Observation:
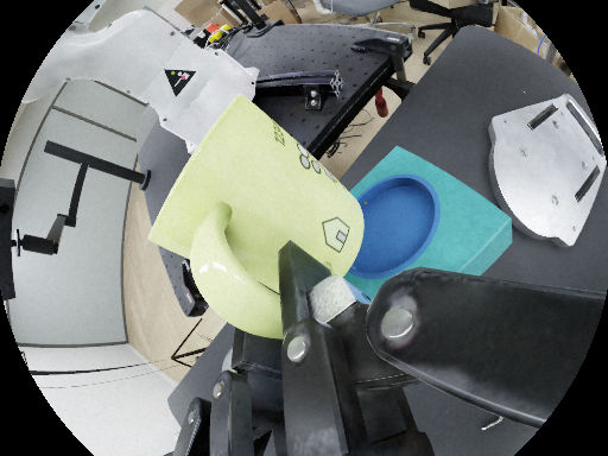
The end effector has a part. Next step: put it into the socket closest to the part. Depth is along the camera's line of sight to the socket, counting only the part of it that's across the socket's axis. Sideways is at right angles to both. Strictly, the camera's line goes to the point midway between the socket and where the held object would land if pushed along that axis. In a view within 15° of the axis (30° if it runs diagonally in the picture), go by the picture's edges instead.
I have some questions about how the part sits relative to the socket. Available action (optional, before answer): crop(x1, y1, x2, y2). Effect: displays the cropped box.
crop(100, 80, 440, 420)
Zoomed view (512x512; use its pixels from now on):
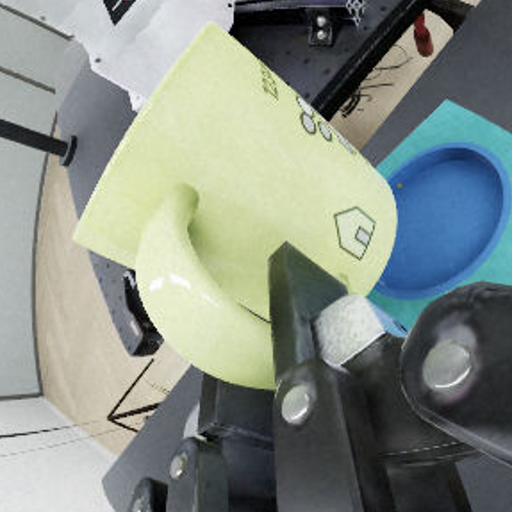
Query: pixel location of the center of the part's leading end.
[319, 243]
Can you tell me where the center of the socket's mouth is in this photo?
[425, 212]
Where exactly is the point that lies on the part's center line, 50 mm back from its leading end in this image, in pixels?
[234, 189]
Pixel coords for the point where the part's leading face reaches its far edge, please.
[288, 206]
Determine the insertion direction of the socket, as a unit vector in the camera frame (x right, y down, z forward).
[0.72, 0.50, 0.48]
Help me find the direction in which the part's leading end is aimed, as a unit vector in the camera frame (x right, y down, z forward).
[0.68, 0.45, 0.58]
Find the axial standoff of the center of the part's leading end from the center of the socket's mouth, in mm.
37 mm
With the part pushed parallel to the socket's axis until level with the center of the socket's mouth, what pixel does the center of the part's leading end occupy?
[368, 275]
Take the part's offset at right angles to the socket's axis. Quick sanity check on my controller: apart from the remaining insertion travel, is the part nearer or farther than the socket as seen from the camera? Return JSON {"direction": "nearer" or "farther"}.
{"direction": "farther"}
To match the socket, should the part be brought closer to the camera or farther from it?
Closer
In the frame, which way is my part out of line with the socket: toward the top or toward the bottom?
bottom
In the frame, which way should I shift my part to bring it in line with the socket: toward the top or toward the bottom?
top
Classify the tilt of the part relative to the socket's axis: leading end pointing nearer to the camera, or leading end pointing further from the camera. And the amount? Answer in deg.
further, 7°
